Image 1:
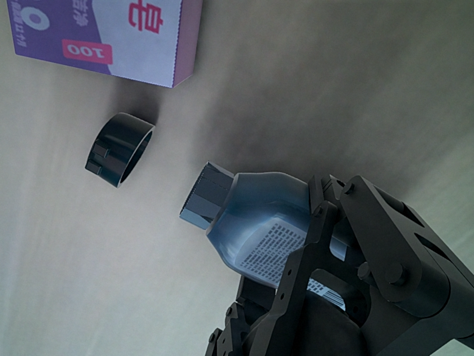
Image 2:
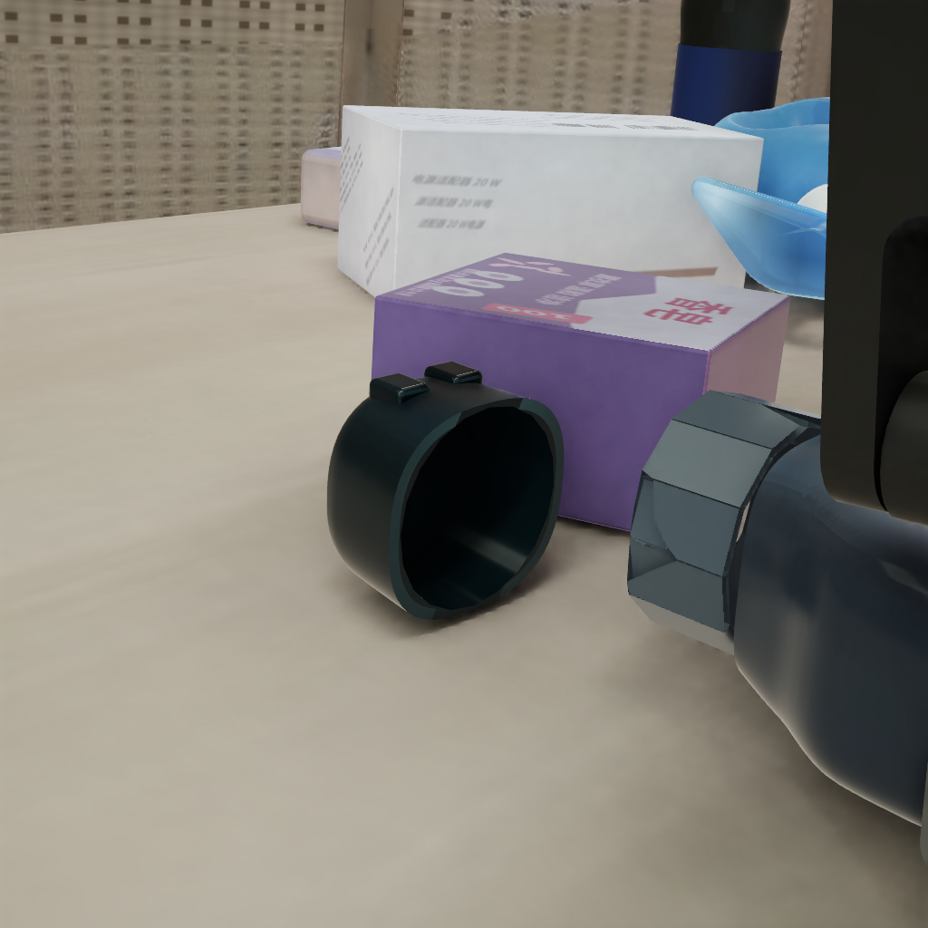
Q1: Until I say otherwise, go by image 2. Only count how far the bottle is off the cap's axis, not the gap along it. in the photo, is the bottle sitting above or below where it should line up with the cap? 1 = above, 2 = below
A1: 1

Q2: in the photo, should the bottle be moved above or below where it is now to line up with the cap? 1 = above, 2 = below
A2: 2

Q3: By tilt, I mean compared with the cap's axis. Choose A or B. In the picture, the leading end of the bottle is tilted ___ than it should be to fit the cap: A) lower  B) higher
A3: A

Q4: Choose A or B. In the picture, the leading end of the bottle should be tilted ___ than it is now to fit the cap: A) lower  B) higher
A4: B

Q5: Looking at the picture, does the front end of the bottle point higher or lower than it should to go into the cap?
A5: lower

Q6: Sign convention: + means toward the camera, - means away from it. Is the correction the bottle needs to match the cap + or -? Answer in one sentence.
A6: The correction is +.

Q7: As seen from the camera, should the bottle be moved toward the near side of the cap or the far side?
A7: near
